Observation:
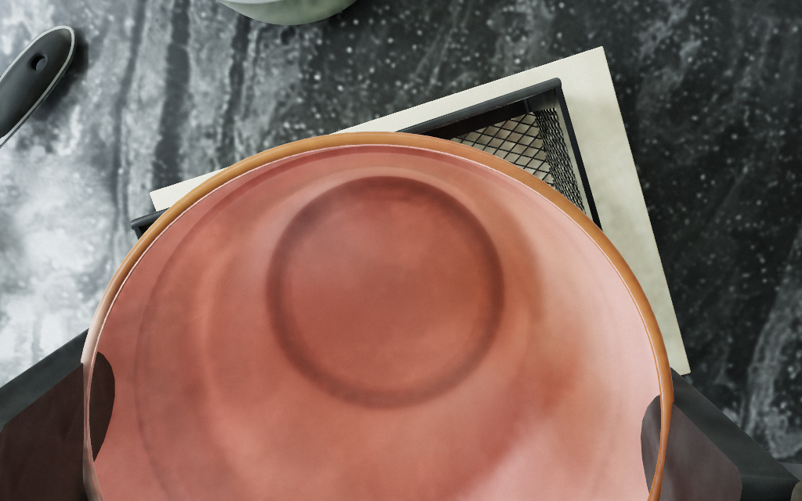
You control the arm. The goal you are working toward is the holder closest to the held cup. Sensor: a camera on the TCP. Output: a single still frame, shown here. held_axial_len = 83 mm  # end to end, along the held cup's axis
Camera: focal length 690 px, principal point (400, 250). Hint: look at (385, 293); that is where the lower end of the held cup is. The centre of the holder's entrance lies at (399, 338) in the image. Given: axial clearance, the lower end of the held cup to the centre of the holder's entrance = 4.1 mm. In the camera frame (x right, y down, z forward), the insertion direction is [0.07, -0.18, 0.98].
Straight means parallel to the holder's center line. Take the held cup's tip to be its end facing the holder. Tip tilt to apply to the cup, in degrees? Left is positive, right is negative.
-4°
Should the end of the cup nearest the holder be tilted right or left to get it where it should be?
right
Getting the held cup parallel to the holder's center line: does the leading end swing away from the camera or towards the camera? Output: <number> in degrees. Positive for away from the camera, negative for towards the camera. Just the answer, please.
-3
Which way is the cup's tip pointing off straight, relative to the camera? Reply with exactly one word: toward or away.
away
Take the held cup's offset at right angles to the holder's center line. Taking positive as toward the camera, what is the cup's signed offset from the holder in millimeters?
+11.2 mm
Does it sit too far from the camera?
No.
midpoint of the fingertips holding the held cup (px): (380, 392)
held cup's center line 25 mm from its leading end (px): (383, 319)
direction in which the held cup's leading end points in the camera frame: [0.00, -0.15, 0.99]
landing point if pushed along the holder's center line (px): (386, 289)
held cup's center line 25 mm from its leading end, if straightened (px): (374, 322)
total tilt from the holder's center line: 4°
